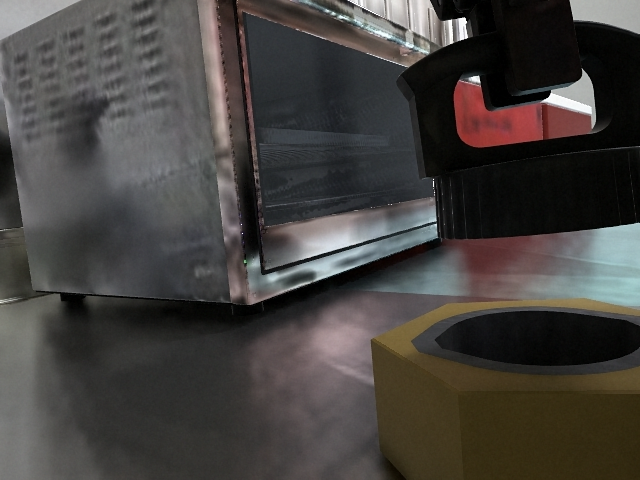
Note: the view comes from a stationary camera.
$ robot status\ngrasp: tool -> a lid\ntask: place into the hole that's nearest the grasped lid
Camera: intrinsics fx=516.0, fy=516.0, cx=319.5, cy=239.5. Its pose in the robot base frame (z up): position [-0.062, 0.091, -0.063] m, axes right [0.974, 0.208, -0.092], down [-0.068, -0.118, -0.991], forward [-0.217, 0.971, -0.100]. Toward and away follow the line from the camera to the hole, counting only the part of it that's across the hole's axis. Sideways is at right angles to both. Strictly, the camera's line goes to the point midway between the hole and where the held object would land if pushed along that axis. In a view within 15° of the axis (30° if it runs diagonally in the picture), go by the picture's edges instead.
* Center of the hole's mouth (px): (536, 333)
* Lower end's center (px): (539, 227)
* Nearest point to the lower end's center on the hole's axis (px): (530, 222)
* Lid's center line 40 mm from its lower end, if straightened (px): (533, 109)
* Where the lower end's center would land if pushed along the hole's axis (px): (545, 350)

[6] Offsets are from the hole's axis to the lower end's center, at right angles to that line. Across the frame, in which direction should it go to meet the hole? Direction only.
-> left

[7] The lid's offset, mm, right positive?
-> 2.8 mm

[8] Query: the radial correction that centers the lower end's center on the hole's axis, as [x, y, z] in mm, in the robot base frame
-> [0.8, 20.5, 0.0]

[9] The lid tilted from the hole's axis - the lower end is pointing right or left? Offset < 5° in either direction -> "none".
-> none

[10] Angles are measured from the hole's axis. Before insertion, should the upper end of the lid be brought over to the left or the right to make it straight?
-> right

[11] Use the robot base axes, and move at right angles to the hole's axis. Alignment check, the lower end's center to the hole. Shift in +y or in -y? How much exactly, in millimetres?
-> +y, 20.5 mm

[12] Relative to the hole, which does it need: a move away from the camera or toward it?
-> away

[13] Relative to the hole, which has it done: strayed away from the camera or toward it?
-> toward

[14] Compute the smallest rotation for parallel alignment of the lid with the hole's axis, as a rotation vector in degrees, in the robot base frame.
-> [3, 3, 0]

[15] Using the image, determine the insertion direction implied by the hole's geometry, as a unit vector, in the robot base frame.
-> [0.00, 0.00, -1.00]

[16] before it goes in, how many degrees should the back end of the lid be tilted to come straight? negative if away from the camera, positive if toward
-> +2°

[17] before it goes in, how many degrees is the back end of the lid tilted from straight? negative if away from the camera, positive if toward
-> -2°
